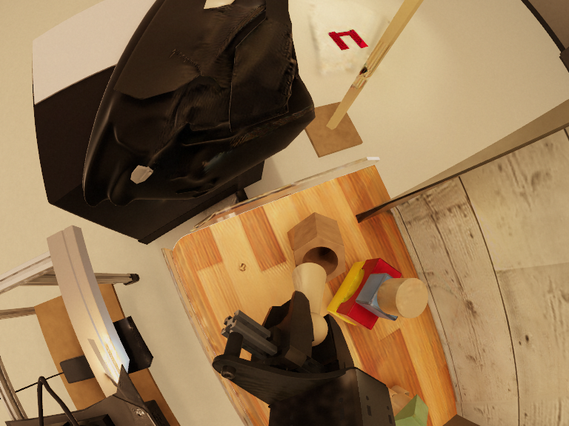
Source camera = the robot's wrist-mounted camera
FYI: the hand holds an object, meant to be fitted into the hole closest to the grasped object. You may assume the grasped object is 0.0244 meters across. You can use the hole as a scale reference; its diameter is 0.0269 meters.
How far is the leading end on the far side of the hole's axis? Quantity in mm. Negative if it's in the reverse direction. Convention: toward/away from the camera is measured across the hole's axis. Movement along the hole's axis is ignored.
1.2
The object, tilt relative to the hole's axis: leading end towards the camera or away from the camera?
Towards
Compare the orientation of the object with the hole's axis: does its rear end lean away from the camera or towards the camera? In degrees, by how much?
Away, 5°
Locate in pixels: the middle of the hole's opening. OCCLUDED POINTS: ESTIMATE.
(320, 262)
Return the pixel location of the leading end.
(309, 276)
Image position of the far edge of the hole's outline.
(321, 277)
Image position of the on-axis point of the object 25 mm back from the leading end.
(309, 300)
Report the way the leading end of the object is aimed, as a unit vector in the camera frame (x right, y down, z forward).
[0.06, -0.43, 0.90]
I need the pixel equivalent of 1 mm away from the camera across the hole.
1.1
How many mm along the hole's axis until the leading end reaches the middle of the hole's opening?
15.6 mm
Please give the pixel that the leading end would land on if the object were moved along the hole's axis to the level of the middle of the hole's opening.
(308, 264)
